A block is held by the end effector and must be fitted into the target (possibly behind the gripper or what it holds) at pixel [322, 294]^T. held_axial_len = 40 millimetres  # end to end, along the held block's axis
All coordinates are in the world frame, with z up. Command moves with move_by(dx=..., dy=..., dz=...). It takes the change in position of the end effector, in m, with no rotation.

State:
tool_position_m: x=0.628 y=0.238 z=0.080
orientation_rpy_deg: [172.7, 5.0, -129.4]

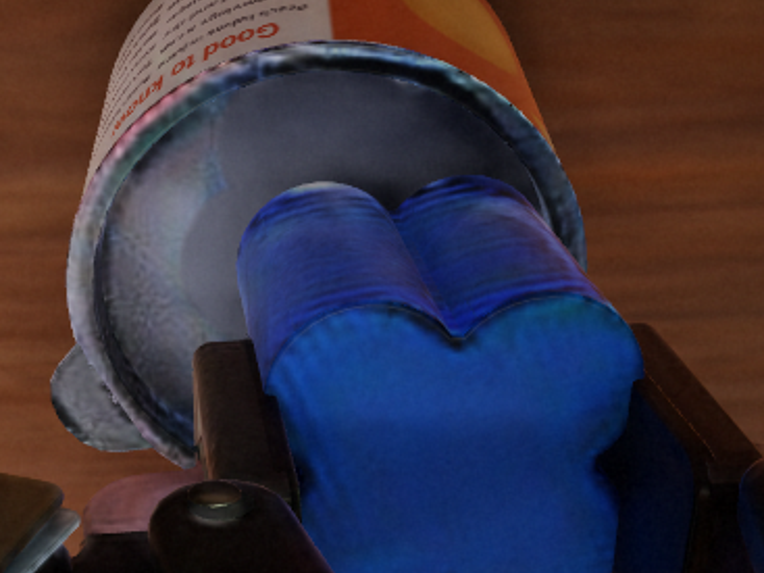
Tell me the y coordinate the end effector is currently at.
0.238
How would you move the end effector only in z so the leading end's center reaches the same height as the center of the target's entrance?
move_by(dx=0.000, dy=0.000, dz=-0.005)
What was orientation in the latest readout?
[172.7, 5.0, -129.4]
